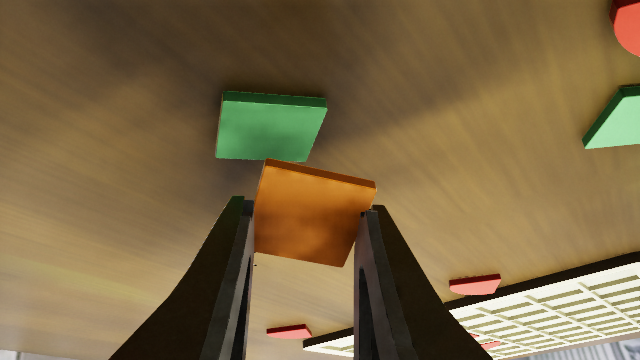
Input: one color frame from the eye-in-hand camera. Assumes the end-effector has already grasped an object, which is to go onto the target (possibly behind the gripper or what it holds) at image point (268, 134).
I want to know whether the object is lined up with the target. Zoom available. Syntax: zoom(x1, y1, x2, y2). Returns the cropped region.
zoom(180, 0, 500, 320)
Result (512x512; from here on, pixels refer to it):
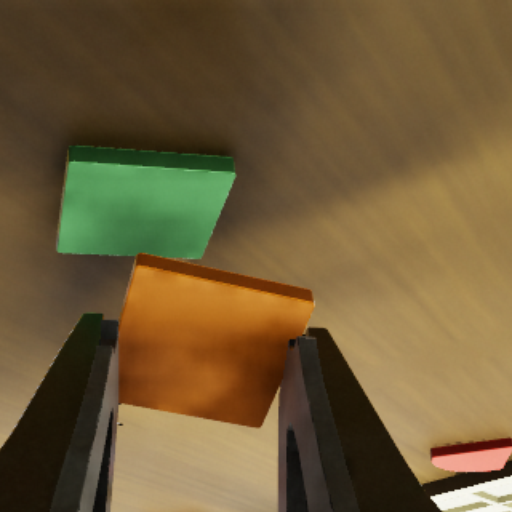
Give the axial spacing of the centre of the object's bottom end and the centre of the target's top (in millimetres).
23
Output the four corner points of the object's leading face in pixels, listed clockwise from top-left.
(137,250), (313,289), (259,414), (100,384)
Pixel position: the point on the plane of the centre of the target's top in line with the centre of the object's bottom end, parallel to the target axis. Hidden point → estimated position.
(190,205)
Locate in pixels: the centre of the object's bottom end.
(203,338)
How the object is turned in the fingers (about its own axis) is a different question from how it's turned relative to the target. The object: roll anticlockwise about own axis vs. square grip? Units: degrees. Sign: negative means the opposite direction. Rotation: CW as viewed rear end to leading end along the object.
-12
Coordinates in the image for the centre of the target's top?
(141,215)
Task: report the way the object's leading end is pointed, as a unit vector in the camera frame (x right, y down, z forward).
[-0.03, -0.60, 0.80]
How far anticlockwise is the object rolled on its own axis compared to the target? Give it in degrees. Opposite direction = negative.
-4
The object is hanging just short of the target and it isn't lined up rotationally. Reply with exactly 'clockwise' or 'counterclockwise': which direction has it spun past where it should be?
clockwise
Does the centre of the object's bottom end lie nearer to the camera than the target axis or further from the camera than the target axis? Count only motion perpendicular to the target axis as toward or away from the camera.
nearer
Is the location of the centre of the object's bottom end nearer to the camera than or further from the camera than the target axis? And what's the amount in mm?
2 mm nearer
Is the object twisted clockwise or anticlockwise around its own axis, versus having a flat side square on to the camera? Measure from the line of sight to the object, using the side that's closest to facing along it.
clockwise
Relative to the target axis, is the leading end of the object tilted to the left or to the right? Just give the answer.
right
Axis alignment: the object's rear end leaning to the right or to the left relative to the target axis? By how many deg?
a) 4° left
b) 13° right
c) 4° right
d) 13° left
a
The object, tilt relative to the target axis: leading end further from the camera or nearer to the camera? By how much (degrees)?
25° further
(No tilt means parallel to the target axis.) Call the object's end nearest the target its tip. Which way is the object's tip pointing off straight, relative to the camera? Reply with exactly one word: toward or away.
away
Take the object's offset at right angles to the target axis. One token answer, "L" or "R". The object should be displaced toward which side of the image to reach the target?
L
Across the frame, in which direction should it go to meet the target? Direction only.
left
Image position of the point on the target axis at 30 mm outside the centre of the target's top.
(152,394)
